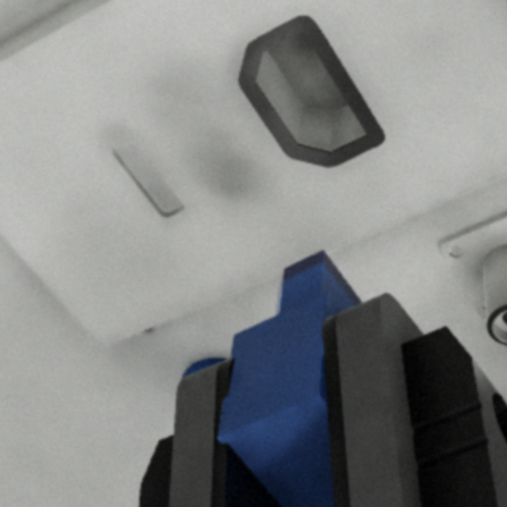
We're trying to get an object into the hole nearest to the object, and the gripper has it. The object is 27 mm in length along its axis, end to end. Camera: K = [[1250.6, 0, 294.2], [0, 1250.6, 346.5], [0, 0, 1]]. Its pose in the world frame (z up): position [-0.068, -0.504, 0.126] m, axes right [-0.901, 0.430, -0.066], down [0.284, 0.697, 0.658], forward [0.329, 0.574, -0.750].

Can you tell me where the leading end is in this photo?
(334, 316)
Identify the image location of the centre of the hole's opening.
(306, 99)
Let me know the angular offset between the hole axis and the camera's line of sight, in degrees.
30
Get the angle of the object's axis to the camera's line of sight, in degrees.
39
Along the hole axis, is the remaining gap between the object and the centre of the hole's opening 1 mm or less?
No
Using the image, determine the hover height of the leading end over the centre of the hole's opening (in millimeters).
42.9
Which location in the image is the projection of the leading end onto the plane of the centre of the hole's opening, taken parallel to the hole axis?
(347, 123)
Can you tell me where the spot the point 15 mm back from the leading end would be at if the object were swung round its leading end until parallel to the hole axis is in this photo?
(328, 405)
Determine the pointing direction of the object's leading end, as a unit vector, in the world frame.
[0.01, 0.01, -1.00]
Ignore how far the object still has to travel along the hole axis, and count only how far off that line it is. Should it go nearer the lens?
Yes
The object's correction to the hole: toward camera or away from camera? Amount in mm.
Toward camera, 3.2 mm.
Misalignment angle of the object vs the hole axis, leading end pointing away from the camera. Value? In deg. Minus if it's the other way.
1
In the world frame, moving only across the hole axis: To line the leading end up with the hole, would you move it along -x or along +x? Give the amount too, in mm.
3.8 mm +x
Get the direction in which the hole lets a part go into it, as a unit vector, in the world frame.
[0.00, 0.00, -1.00]
